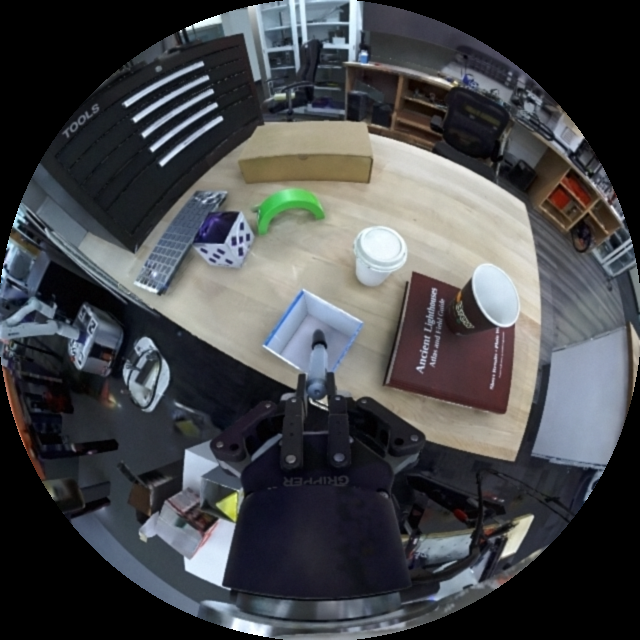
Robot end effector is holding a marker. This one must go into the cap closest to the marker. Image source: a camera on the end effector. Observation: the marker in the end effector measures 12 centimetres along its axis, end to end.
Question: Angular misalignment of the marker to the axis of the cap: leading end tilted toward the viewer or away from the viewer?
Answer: Away

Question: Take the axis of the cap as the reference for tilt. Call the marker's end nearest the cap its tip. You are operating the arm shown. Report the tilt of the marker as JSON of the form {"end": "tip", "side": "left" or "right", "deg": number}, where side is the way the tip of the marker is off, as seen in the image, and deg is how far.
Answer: {"end": "tip", "side": "right", "deg": 3}

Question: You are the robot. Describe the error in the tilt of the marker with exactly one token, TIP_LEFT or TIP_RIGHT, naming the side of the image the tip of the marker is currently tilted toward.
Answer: TIP_RIGHT

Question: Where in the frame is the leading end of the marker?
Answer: x=319, y=349

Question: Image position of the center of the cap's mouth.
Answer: x=319, y=346

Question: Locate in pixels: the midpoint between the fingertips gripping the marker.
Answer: x=317, y=382

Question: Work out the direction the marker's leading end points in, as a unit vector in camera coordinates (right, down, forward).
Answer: [0.02, -0.19, 0.98]

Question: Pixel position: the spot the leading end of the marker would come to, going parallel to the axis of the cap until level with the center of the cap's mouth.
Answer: x=319, y=346
